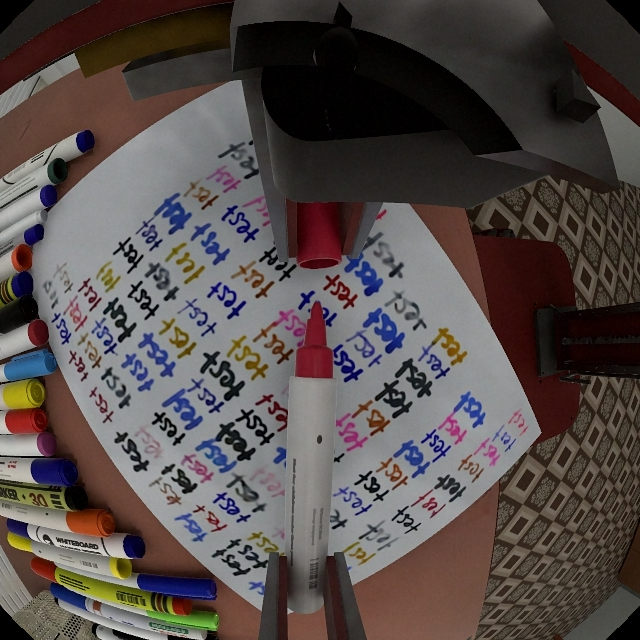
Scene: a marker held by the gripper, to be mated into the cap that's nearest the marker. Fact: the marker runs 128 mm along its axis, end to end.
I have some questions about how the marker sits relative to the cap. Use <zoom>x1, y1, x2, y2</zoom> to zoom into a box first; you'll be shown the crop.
<zoom>220, 210, 400, 390</zoom>
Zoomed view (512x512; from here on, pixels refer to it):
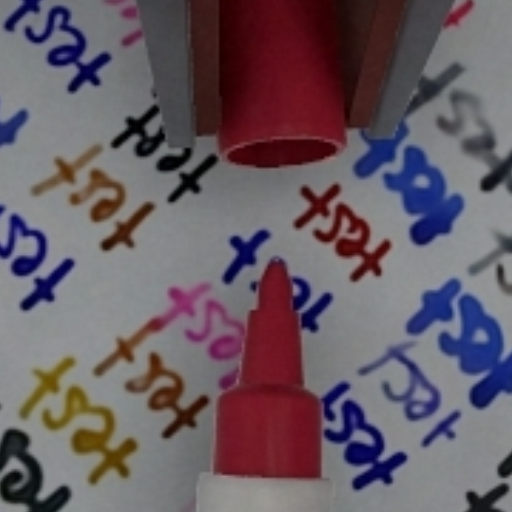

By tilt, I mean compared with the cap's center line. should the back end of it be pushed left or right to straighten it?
right

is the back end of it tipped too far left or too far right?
left

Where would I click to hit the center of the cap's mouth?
[282, 153]

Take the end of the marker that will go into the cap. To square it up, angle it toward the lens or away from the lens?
Toward the lens

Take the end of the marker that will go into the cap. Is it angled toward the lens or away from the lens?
Away from the lens

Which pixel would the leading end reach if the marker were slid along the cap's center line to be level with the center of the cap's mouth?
[269, 157]

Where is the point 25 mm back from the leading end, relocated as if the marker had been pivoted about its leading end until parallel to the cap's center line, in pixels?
[291, 459]

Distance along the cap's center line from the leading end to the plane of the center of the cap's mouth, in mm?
13.1 mm

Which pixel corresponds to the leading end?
[276, 259]

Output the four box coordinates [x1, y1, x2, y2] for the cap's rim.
[226, 138, 337, 166]

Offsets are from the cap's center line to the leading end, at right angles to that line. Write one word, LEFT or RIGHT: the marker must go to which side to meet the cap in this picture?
RIGHT

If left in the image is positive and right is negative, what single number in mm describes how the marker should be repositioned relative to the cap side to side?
-1.7 mm

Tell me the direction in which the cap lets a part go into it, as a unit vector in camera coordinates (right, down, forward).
[-0.07, -1.00, 0.06]

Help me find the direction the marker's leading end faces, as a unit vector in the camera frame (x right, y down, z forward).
[0.05, -0.99, 0.16]

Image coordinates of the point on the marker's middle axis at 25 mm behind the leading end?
[267, 461]
